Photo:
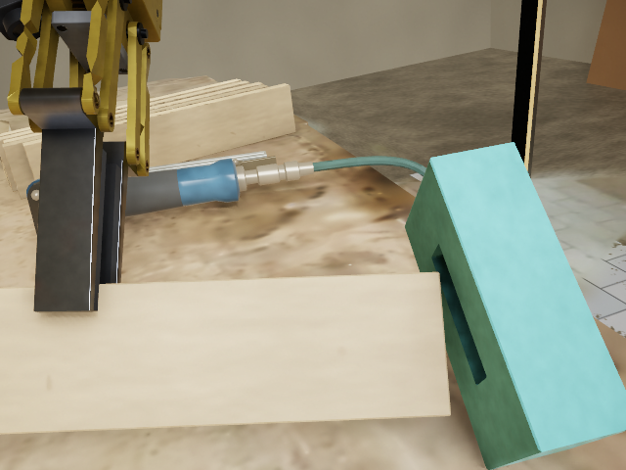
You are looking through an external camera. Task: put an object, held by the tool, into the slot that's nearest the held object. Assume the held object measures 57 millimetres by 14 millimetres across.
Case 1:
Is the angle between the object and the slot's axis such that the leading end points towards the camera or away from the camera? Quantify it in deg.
5° towards
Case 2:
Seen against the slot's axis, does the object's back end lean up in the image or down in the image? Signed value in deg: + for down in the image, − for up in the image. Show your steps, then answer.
Leading end at (441, 342)
50 mm back along its center line: (320, 347)
If it were straight, that would be at (323, 370)
The difference has a component of 22.9 px up in the image
At about 2.52 px/mm, that's 22.9 / 2.52 = 9.1 mm
Its back end leans asin(9.1 / 50) = 10° that way, so its leading end points down in the image
=> -10
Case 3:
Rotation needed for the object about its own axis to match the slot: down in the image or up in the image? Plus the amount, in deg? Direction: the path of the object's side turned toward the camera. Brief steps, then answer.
Across its leading end, its midline runs from (436, 274) to (447, 414)
Matched to the slot, that would run from (433, 278) to (451, 414)
So it's rolled about 13° down in the image
=> 13° up
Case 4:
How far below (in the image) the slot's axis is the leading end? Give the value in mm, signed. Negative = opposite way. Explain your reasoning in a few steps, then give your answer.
Leading end at (441, 342), slot at (457, 313)
Gap along the axis ≈ 8.7 mm
Pushed straight in, it lands at (461, 338)
Its miss has a component of 25.6 px down in the image
Scale that way ≈ 2.47 px/mm
Offset = 25.6 / 2.47 = 10.4 mm
=> 10.4
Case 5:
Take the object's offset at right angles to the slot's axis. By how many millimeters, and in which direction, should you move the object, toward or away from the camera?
2.8 mm toward the camera
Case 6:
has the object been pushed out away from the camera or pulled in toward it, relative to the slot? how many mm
pushed out away from the camera, 2.8 mm
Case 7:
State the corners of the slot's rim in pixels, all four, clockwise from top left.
(438, 243), (487, 377), (476, 385), (431, 257)
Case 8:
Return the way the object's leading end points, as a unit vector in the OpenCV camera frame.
[1.00, -0.03, 0.02]
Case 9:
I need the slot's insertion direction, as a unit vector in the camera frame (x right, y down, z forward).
[0.97, -0.19, 0.14]
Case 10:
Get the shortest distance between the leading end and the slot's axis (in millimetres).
10.7
